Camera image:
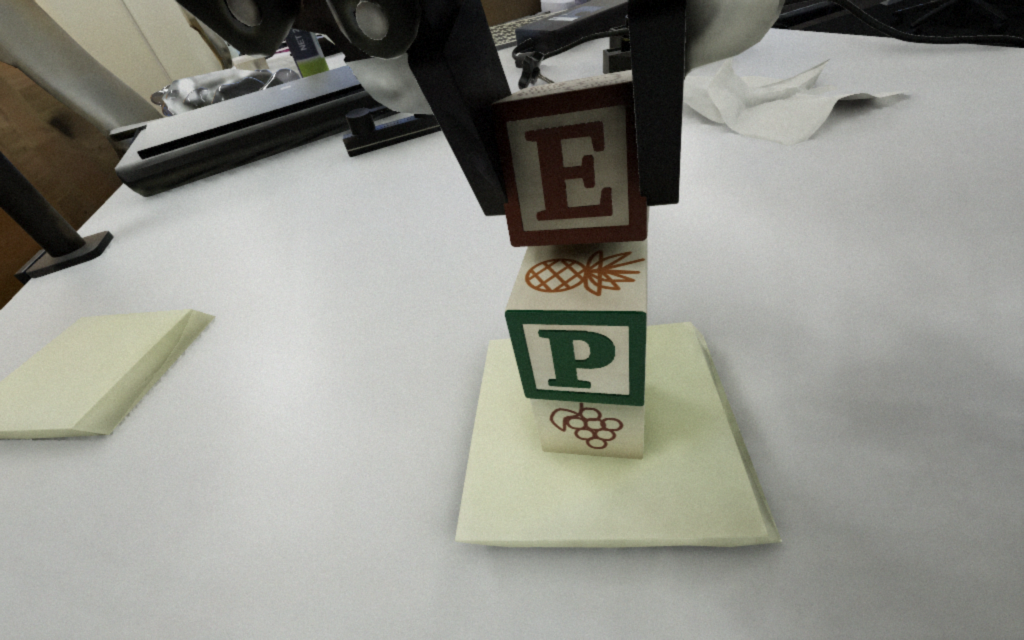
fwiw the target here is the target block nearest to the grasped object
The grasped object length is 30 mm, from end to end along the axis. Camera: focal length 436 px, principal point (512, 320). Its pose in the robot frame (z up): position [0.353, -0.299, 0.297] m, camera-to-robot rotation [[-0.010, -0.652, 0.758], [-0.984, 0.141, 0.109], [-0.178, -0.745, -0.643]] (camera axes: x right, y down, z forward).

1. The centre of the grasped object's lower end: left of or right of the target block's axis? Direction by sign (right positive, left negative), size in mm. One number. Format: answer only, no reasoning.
2.2
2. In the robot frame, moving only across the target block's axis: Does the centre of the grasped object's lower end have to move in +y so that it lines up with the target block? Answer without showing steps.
Yes
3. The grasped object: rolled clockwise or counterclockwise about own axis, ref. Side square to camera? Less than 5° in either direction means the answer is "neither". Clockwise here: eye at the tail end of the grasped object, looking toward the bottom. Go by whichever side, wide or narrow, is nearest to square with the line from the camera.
Clockwise
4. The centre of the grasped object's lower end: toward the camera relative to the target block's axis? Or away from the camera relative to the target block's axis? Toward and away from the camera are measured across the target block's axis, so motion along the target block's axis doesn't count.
Away
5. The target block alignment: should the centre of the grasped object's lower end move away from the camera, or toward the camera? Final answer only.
Toward
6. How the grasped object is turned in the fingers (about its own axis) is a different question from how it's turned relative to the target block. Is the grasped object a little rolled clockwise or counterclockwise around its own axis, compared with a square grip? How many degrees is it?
Counterclockwise, 1°
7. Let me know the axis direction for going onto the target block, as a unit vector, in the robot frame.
[0.00, 0.00, -1.00]
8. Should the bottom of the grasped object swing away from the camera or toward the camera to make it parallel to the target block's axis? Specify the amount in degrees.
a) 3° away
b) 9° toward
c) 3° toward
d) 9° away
d
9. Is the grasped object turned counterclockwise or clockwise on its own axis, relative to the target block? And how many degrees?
Clockwise, 1°
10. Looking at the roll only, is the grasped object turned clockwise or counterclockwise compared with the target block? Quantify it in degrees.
Clockwise, 1°
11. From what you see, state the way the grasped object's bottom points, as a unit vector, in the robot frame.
[-0.16, 0.01, -0.99]
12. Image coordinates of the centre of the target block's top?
(579, 270)
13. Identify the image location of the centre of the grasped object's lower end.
(585, 220)
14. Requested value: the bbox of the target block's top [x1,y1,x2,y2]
[502, 233, 648, 314]
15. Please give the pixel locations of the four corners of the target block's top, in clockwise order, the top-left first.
(529, 238), (648, 233), (648, 314), (502, 312)
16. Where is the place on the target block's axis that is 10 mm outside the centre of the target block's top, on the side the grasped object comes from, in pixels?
(576, 232)
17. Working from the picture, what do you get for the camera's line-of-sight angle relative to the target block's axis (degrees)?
55°
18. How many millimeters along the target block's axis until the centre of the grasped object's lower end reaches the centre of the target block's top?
5.3 mm
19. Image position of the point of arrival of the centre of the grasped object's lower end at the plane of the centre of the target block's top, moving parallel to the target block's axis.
(586, 239)
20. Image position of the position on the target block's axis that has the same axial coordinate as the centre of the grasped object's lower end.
(578, 250)
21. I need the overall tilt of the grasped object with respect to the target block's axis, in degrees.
9°
